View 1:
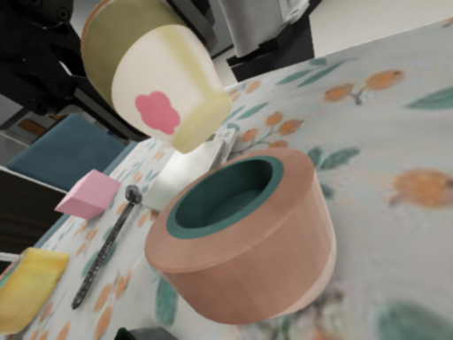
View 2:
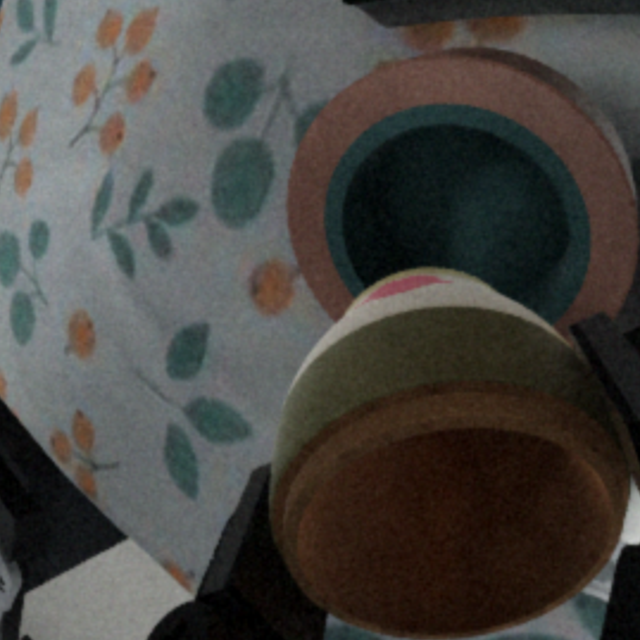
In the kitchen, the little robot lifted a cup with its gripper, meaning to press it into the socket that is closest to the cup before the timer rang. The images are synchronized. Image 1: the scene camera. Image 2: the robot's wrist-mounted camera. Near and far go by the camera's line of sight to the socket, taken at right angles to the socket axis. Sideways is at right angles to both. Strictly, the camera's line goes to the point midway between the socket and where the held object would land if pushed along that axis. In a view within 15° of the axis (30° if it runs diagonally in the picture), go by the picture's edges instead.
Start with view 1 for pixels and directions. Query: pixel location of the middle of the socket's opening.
(221, 186)
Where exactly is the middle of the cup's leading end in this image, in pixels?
(208, 130)
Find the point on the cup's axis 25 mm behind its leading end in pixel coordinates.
(176, 97)
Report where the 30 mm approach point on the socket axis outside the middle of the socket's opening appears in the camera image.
(193, 138)
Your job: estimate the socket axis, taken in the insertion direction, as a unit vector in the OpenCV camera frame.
[0.46, 0.84, 0.30]
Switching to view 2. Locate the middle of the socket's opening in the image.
(451, 238)
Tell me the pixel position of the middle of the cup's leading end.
(427, 350)
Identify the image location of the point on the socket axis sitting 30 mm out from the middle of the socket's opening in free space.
(417, 292)
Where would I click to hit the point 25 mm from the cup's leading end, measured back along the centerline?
(438, 421)
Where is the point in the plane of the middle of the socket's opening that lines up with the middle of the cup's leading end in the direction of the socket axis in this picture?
(458, 289)
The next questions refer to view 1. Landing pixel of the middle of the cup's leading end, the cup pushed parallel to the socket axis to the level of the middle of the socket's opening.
(231, 173)
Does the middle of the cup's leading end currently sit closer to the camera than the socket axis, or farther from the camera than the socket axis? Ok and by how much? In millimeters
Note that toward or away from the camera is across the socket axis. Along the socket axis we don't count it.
11.3 mm farther
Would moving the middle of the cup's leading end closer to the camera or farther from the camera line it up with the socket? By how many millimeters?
11.3 mm closer
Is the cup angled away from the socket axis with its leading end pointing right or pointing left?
Right
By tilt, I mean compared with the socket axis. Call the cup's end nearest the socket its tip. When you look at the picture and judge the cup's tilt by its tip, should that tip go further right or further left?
The tip should go further left.
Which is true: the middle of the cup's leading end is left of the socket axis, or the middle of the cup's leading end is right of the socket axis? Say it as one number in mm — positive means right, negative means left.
8.8
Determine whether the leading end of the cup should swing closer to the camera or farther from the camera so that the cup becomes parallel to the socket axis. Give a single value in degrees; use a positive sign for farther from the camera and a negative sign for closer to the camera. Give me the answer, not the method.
13.8
